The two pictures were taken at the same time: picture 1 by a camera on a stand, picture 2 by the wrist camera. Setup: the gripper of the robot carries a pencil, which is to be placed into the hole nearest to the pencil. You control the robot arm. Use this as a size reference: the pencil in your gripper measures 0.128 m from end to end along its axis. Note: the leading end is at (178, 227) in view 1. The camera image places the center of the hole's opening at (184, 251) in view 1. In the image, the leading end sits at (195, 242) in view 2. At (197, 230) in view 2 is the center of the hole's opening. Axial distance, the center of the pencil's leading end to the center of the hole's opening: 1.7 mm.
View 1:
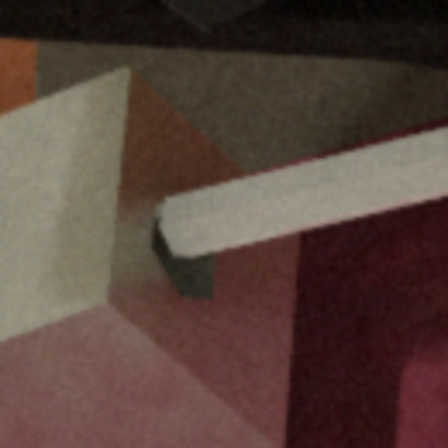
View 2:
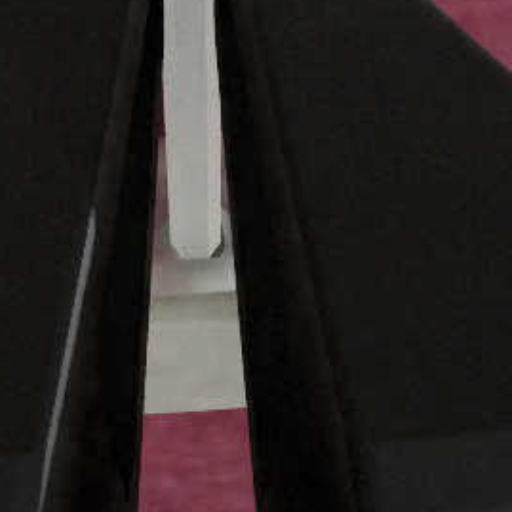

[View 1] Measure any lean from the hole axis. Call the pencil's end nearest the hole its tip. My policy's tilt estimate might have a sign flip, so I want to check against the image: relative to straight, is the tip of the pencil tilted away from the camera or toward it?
The tip is tilted away from the camera.
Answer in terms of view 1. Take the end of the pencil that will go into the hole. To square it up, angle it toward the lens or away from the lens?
Toward the lens
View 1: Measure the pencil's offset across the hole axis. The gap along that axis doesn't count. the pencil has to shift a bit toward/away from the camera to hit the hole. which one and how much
away, 2 mm
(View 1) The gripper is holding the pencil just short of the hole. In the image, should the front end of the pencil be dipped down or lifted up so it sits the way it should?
down
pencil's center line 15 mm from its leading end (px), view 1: (313, 194)
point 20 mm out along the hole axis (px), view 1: (365, 185)
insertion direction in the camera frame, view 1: [-0.80, 0.30, 0.51]
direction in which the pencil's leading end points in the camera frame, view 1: [-0.79, 0.20, 0.57]
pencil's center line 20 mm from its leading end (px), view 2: (193, 144)
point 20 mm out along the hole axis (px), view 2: (175, 135)
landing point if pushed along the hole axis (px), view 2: (197, 249)
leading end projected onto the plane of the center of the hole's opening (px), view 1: (164, 232)
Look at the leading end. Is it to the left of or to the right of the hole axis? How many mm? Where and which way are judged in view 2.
1 mm left
